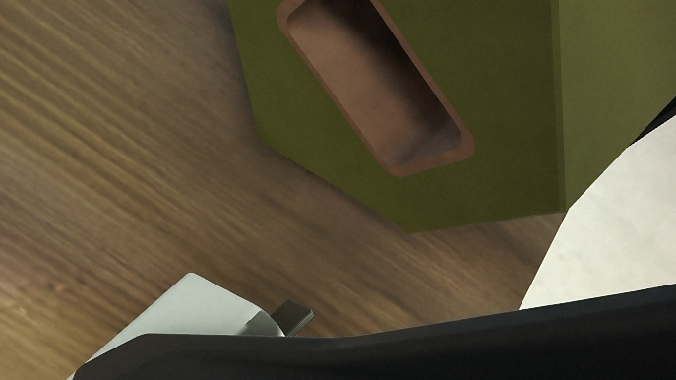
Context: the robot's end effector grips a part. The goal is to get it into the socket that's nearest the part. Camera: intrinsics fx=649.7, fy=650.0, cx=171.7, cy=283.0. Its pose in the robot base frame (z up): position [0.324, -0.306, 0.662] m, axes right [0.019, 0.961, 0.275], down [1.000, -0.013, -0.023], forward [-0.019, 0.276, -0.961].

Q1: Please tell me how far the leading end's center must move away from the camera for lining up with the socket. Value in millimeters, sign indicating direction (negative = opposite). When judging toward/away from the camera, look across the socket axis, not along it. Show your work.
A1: Leading end at [317, 334], socket at [368, 78]
Gap along the axis ≈ 49.4 mm
Pushed straight in, it lands at [509, 145]
Its miss has a component of 52.4 px towards the camera
Scale that way ≈ 3.69 px/mm
Offset = 52.4 / 3.69 = 14.2 mm
Final answer: 14.2

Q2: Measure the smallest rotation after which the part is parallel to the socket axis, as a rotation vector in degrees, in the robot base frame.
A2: [-1, -1, 0]

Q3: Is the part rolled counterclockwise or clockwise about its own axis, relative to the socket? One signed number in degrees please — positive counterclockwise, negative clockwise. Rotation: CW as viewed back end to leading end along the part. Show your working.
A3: Across its leading end, its midline runs from [300, 303] to [333, 363]
Matched to the socket, that would run from [291, 300] to [343, 367]
So it's rolled about 22° clockwise
Final answer: -22

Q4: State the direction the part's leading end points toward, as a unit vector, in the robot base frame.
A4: [-0.64, 0.77, 0.02]

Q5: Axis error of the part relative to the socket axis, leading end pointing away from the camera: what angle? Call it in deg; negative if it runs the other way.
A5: -1

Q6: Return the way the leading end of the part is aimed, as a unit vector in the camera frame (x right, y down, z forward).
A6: [0.74, -0.65, 0.20]

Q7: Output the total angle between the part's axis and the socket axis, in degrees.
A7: 1 degree
